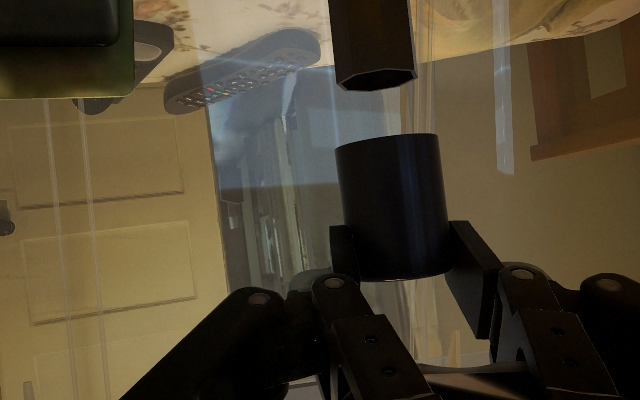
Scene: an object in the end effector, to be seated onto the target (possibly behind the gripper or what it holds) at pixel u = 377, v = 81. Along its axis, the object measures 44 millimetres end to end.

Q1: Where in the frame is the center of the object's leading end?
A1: [385, 143]

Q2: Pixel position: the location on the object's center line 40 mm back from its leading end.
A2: [400, 262]

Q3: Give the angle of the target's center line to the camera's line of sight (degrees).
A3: 75 degrees

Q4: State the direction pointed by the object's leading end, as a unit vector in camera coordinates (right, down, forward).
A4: [-0.12, -0.99, 0.03]

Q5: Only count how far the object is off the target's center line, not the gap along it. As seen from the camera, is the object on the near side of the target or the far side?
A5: near

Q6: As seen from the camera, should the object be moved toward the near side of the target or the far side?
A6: far

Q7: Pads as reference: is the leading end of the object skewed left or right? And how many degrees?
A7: left, 5 degrees
